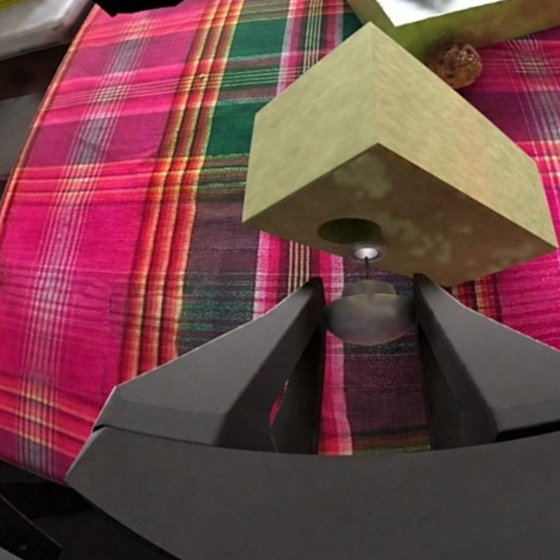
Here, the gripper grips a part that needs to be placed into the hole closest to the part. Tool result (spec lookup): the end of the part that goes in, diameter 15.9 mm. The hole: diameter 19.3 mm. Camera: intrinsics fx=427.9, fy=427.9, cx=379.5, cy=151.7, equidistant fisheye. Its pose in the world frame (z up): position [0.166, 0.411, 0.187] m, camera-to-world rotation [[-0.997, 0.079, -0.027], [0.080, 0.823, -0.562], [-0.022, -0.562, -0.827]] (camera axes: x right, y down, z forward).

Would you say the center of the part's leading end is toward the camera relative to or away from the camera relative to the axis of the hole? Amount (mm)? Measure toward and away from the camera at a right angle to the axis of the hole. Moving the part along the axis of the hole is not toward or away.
6 mm away
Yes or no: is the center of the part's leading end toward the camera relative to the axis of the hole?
no
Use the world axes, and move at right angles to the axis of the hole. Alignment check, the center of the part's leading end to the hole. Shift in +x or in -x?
+x
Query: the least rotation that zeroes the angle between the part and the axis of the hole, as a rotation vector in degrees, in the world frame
[-5, 0, 0]
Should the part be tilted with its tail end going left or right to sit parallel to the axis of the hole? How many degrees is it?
0°
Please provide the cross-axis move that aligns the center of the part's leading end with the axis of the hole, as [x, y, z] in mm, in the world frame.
[4.5, -0.1, 6.4]
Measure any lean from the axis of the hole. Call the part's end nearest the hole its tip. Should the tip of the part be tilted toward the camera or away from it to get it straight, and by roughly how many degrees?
Toward the camera, 5°
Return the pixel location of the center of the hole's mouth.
(349, 232)
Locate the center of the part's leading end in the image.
(365, 247)
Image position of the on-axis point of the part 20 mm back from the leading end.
(369, 308)
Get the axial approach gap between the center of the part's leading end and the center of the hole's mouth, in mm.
3
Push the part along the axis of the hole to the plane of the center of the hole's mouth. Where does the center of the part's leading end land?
(365, 239)
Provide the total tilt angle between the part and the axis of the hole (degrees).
5
